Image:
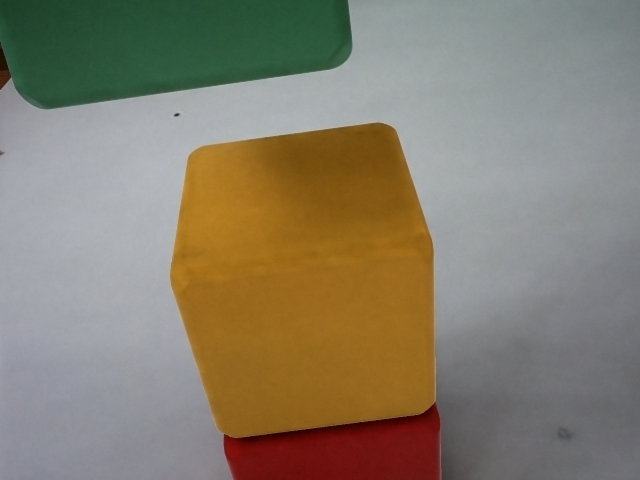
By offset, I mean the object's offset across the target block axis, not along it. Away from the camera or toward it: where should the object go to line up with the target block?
Away from it
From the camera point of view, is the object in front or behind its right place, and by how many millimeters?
In front, 4 mm
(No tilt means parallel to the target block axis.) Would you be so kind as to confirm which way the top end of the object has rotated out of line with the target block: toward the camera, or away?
Away
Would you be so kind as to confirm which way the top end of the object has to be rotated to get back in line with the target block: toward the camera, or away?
Toward
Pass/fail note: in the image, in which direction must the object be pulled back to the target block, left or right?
Right
